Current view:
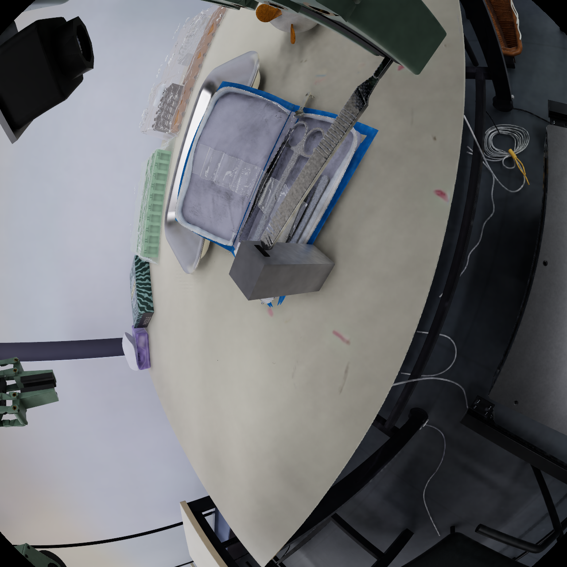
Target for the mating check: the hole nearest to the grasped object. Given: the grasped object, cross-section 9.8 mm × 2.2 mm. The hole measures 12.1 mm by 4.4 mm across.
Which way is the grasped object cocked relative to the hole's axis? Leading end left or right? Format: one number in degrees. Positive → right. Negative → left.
-6
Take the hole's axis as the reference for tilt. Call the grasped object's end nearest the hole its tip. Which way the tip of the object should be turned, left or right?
It should be turned to the right.
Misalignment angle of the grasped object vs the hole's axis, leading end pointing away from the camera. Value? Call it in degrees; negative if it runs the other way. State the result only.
16
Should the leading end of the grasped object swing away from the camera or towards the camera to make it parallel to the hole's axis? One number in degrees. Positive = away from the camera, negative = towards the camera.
-16
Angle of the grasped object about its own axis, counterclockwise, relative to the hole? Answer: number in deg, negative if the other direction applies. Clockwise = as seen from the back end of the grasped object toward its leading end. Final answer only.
3
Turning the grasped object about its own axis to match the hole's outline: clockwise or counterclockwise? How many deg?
Clockwise, 3°
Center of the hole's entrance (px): (262, 250)
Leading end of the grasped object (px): (263, 247)
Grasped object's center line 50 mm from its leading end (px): (308, 175)
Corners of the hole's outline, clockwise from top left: (253, 244), (259, 245), (270, 256), (264, 256)
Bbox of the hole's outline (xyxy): [253, 244, 270, 256]
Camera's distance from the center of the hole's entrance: 14.6 cm
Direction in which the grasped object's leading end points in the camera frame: [-0.45, 0.57, 0.69]
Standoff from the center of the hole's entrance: 2.2 mm
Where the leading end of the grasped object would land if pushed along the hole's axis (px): (262, 250)
